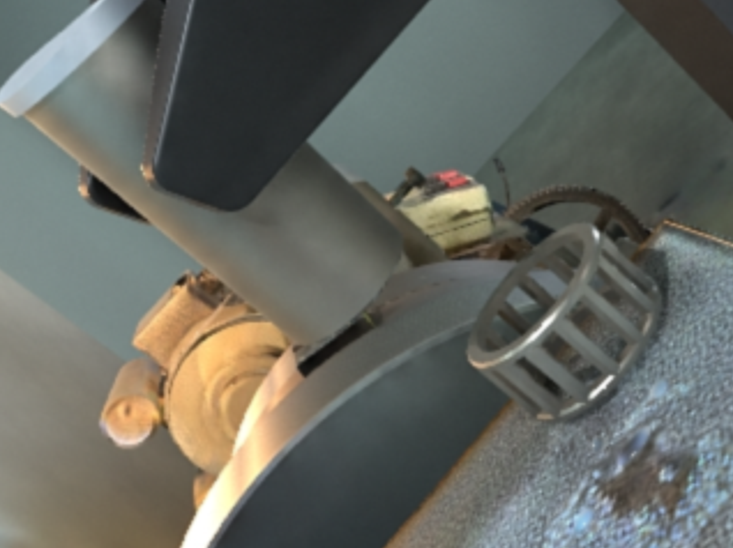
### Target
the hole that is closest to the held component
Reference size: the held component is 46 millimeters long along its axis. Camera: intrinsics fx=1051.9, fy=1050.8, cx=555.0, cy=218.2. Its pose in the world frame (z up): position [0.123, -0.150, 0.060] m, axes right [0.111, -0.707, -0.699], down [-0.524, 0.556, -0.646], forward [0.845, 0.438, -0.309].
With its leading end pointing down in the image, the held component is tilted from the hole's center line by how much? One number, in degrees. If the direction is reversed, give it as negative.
3
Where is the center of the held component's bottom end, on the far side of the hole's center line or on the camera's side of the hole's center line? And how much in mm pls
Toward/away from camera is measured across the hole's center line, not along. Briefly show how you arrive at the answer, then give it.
Leading end at x=349, y=287, hole at x=529, y=291
Gap along the axis ≈ 17.8 mm
Pushed straight in, it lands at x=448, y=368
Its miss has a component of 12.2 px away from the camera
Scale that way ≈ 2.44 px/mm
Offset = 12.2 / 2.44 = 5.0 mm
=> 5.0 mm to the far side
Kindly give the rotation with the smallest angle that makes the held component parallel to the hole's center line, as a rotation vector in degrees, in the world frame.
[-8, 6, 0]
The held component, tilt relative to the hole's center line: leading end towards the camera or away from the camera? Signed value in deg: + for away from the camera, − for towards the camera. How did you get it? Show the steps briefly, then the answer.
If it were straight, the held component would be seen about 78° from end-on
It's seen about 69° from end-on
Its back end leans 78 - 69 = 9° towards the camera, so its leading end points away from the camera
=> 9
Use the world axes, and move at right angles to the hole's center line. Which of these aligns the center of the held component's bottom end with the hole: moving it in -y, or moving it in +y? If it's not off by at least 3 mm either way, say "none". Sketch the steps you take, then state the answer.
Move down in the image ≈ -15.0 mm, along [-0.57, 0.82, 0.00]
Move away from the camera ≈ -5.0 mm, along [0.82, 0.57, 0.00]
y: -15.0 × 0.82 + -5.0 × 0.57 = -15.2 mm
=> -y
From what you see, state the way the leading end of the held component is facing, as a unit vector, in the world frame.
[0.10, 0.13, -0.99]
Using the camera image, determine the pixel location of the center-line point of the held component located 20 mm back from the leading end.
x=236, y=185
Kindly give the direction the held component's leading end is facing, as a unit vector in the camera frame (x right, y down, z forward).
[0.61, 0.66, 0.45]
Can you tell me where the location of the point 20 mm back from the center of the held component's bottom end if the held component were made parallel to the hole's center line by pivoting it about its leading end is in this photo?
x=228, y=187
